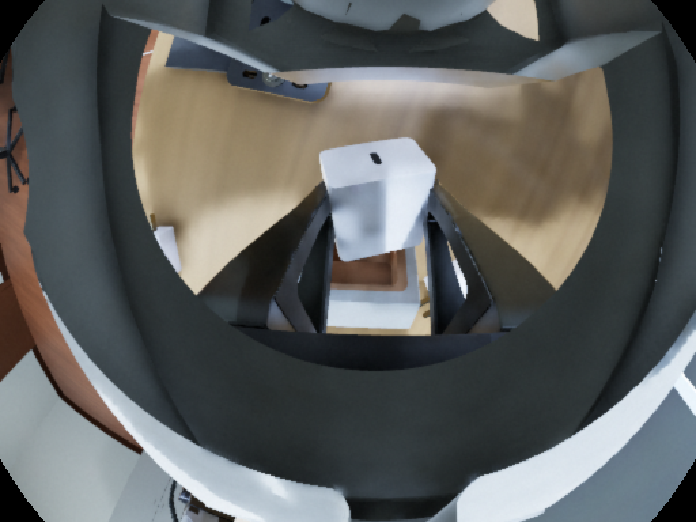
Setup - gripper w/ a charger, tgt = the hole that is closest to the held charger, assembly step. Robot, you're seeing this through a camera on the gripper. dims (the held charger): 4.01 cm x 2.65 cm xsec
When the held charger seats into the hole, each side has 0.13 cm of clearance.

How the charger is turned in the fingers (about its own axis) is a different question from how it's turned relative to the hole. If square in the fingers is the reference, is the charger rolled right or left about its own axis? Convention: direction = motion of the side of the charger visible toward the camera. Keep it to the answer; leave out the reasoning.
right
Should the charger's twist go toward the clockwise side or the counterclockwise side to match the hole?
clockwise
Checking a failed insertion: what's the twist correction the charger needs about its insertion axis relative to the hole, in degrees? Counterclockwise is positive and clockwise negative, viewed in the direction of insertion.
-16°
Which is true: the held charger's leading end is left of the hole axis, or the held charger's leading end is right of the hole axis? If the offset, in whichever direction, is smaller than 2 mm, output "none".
right
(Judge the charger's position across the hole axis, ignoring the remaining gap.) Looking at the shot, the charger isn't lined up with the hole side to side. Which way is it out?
Right
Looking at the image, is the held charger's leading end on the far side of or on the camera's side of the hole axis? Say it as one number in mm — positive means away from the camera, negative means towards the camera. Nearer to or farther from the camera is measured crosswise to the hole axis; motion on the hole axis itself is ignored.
+3.1
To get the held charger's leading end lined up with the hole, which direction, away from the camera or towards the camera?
towards
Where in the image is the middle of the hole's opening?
[356, 260]
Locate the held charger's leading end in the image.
[375, 253]
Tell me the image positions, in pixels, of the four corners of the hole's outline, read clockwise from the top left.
[320, 238], [395, 240], [398, 285], [313, 282]
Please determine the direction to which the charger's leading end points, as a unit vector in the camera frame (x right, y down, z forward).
[0.07, 0.58, 0.81]
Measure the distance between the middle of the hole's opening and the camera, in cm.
14.7 cm
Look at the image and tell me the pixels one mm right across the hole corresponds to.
1.9
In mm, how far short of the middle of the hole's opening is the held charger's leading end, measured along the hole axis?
3.3 mm
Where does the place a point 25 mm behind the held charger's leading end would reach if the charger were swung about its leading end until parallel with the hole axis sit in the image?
[378, 220]
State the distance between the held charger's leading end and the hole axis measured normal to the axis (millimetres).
10.2
